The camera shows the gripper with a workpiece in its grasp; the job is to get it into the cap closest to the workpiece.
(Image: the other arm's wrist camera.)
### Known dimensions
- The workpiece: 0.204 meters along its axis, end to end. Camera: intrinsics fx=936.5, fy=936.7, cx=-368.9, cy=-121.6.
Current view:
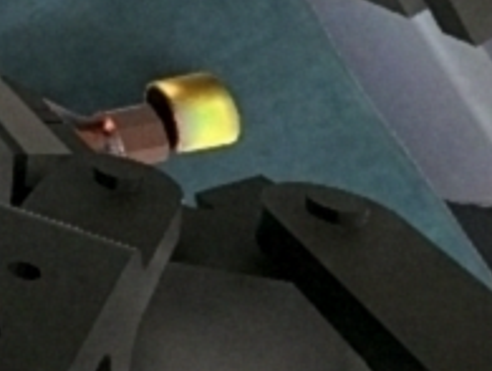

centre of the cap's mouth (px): (161, 117)
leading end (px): (153, 131)
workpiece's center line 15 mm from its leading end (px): (121, 138)
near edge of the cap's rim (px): (174, 114)
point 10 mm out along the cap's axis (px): (140, 121)
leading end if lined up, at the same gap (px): (154, 119)
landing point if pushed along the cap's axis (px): (160, 130)
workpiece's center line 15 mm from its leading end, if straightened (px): (121, 137)

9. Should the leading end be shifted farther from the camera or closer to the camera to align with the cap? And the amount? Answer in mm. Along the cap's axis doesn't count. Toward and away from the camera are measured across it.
Can't tell exactly from this view: somewhere between 9.0 mm closer and 3.0 mm farther. I'd look again from closer, or from another side.

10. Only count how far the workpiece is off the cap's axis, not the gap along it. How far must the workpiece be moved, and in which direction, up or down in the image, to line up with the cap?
5.6 mm up

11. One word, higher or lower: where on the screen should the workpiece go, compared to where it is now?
higher
